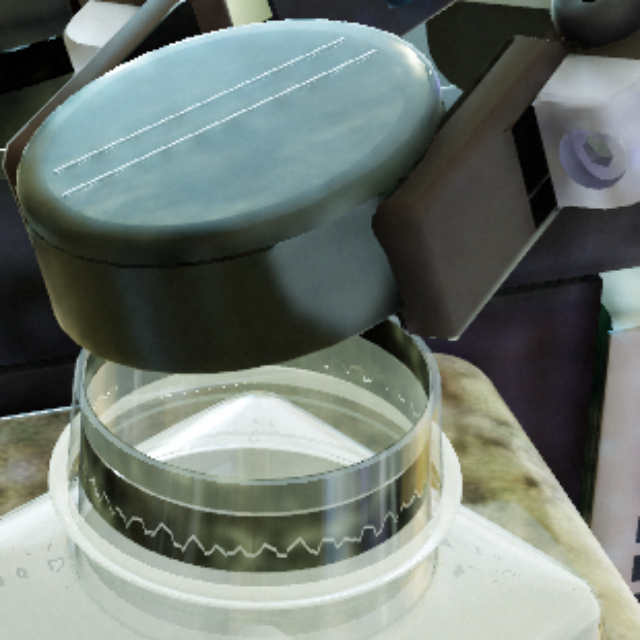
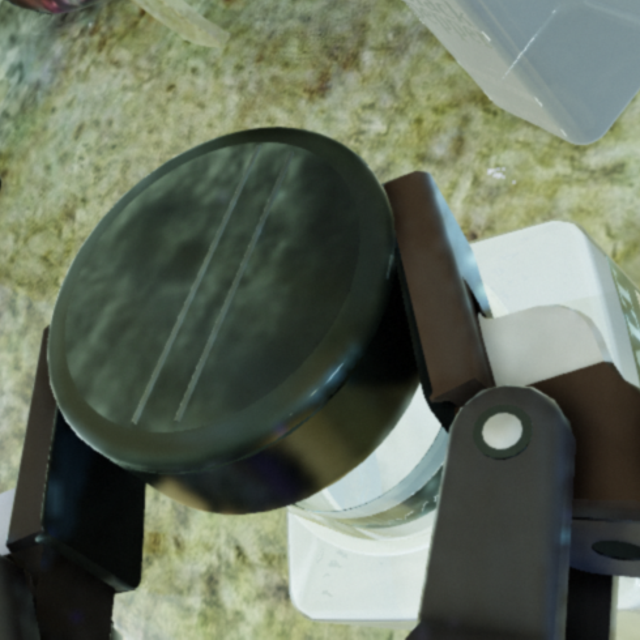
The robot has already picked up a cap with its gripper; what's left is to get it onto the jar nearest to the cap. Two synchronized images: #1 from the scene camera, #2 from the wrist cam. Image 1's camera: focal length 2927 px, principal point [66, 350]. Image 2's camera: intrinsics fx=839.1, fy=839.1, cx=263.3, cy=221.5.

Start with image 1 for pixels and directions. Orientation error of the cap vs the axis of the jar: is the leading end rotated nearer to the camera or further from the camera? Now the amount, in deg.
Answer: 0°

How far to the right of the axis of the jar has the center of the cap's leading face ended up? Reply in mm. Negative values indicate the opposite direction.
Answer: -0.2

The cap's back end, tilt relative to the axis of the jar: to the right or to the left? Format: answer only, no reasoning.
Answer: Left

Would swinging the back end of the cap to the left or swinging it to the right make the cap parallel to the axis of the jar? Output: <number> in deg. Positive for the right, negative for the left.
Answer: +14
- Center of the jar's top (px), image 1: [256, 376]
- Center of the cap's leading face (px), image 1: [258, 252]
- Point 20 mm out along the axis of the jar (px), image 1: [259, 248]
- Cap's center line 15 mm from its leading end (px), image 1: [231, 153]
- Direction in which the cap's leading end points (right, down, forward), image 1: [0.26, 0.81, 0.52]
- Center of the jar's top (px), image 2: [332, 371]
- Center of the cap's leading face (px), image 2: [265, 339]
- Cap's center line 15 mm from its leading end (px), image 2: [218, 289]
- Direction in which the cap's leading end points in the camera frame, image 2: [0.45, 0.57, 0.69]
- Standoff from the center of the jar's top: 19.2 mm
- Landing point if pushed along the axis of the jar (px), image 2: [333, 371]
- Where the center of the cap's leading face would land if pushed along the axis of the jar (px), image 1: [255, 375]

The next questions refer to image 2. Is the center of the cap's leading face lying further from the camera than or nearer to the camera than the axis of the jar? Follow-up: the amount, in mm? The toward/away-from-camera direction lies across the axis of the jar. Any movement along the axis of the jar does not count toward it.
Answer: Nearer, 0.2 mm
